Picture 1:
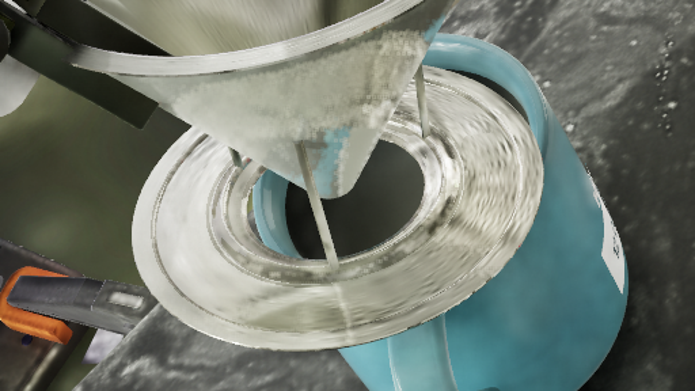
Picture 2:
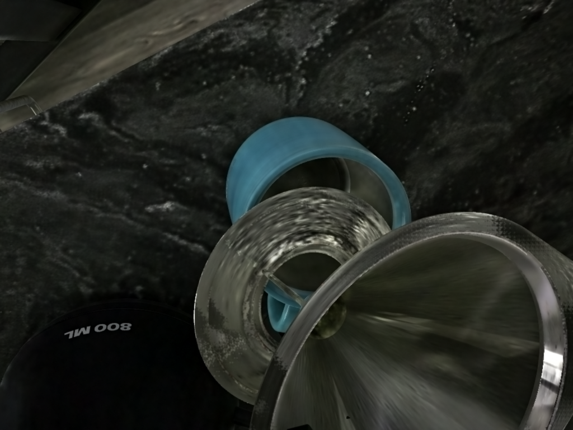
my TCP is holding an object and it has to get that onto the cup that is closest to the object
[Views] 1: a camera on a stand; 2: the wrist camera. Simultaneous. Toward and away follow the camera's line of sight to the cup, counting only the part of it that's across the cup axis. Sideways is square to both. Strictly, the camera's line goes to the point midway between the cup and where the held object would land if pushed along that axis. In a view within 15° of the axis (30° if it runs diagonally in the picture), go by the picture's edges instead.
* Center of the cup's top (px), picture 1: (394, 154)
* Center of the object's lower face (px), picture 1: (335, 197)
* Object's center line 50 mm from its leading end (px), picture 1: (291, 28)
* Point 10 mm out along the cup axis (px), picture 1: (380, 132)
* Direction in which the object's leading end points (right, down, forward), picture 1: [0.19, 0.73, 0.66]
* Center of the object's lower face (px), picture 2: (307, 300)
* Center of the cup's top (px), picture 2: (328, 234)
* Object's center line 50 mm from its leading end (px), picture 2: (373, 351)
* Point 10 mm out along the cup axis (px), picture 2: (334, 242)
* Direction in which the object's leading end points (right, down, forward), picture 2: [-0.41, -0.18, 0.90]
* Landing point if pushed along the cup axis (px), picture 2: (297, 278)
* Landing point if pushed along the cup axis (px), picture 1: (366, 241)
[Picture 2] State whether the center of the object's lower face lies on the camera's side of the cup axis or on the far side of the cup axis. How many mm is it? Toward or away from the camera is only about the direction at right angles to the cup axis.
Far side, 12.9 mm
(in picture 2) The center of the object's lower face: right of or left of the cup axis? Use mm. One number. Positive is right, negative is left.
-22.7
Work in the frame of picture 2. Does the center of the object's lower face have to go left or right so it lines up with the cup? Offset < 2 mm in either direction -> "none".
Right
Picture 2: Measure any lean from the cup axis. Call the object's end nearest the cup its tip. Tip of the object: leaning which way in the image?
Left
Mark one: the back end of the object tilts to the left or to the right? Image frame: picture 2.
right
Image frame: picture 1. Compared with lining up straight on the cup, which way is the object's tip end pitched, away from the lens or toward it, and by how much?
Toward the lens, 5.6°
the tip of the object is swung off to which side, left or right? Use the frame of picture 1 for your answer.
left
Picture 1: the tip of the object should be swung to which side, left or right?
right
